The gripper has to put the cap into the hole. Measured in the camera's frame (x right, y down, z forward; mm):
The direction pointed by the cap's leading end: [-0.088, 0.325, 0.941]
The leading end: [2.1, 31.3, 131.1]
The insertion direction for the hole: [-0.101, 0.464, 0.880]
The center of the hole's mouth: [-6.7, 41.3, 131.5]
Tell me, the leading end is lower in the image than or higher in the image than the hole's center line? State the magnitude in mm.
higher, 8.6 mm
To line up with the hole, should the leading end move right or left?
left
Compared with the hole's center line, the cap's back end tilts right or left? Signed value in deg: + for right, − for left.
-1
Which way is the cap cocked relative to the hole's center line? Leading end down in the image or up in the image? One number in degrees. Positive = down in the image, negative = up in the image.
-9
